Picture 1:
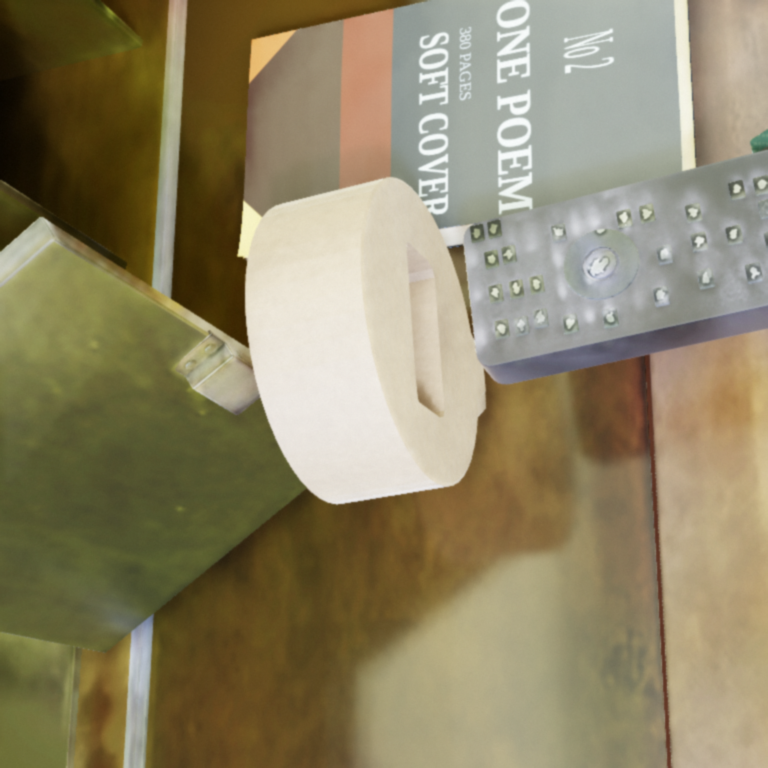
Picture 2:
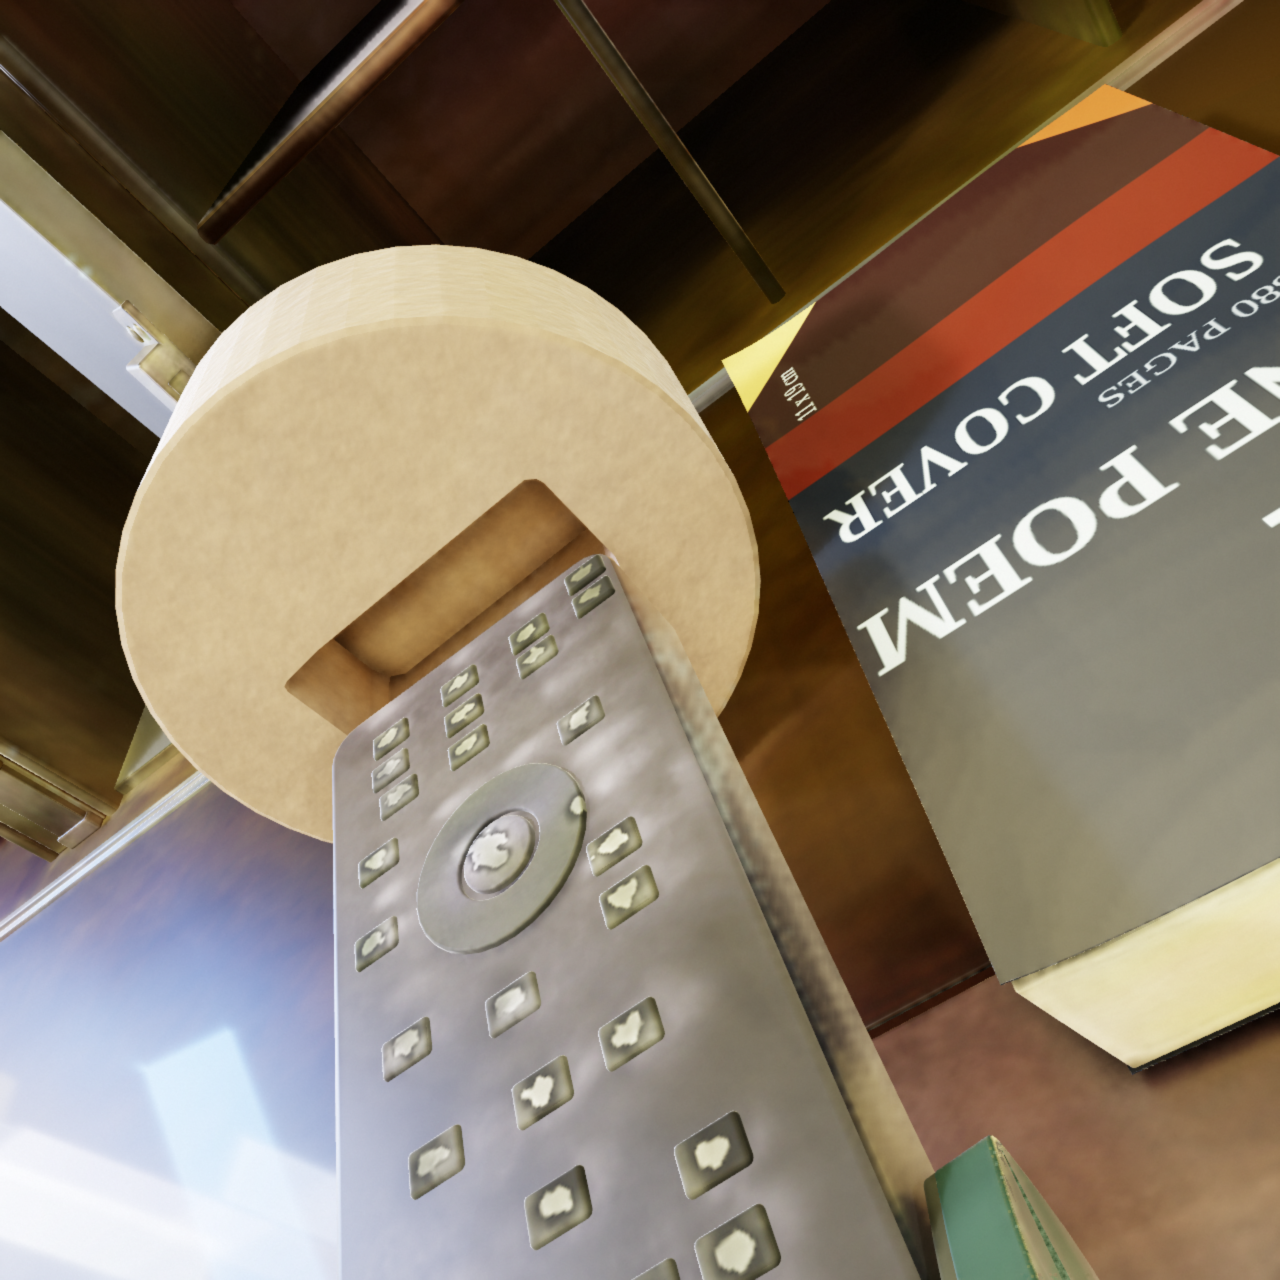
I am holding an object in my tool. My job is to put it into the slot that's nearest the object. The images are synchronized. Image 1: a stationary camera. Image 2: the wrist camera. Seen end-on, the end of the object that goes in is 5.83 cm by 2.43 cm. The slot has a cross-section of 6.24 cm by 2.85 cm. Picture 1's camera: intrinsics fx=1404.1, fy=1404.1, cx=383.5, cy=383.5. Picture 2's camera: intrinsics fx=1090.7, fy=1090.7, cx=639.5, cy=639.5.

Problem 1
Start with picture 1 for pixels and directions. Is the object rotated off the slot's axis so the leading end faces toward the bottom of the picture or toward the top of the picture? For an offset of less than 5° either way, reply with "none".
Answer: none
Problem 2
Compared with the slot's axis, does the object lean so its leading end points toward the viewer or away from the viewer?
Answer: toward
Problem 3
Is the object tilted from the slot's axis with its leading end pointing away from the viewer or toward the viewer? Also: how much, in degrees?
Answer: toward, 3°
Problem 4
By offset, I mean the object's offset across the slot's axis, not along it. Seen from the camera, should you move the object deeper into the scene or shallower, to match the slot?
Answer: Shallower
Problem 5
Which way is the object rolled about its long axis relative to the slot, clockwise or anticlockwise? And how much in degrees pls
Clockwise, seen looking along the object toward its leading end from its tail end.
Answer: clockwise, 3°
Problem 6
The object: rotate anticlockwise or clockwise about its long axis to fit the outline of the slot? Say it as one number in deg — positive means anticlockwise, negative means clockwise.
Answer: 3
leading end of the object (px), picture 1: [477, 307]
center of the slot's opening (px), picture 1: [425, 331]
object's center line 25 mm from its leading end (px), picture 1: [543, 292]
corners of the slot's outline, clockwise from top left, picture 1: [406, 239], [433, 267], [445, 421], [417, 400]
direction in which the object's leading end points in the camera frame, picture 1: [-0.93, 0.21, 0.30]
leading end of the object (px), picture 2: [504, 683]
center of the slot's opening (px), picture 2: [456, 630]
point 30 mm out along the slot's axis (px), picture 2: [463, 730]
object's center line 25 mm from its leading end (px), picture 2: [526, 778]
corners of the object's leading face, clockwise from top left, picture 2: [337, 736], [592, 546], [667, 630], [426, 805]
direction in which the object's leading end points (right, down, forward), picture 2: [-0.23, -0.55, 0.80]
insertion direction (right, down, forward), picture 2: [-0.18, -0.55, 0.82]
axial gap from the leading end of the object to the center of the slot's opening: 19.5 mm
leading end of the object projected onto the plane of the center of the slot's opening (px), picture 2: [496, 621]
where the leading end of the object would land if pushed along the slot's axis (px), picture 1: [428, 318]
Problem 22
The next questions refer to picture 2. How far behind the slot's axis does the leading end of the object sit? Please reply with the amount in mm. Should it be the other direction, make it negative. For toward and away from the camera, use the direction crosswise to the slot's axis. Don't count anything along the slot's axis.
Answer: -1.0
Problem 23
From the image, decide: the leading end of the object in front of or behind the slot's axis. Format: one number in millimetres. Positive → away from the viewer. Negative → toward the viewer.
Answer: -1.0
